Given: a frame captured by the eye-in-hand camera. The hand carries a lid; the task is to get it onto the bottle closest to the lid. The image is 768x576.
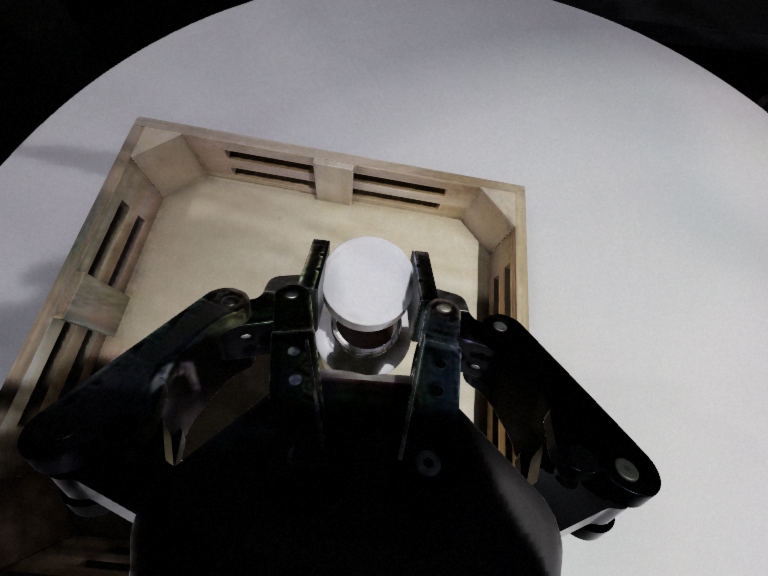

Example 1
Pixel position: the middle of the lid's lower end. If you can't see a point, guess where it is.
(367, 287)
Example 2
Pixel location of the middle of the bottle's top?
(367, 317)
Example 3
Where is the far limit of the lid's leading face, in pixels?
(376, 247)
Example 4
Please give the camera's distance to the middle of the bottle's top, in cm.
17.2 cm
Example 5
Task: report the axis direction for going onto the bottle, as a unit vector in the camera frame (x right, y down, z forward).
[-0.11, 0.34, 0.93]
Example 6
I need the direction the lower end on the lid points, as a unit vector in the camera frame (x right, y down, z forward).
[-0.11, 0.31, 0.94]
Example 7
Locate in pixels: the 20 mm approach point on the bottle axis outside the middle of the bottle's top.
(370, 306)
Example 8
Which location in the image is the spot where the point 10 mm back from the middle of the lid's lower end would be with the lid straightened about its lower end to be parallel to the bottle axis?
(369, 279)
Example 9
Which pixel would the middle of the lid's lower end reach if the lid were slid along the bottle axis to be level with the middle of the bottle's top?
(364, 302)
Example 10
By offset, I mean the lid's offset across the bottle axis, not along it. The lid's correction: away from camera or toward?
Toward the camera.
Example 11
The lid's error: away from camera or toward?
Away from the camera.
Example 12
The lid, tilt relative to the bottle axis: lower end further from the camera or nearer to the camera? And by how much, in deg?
Further, 2°
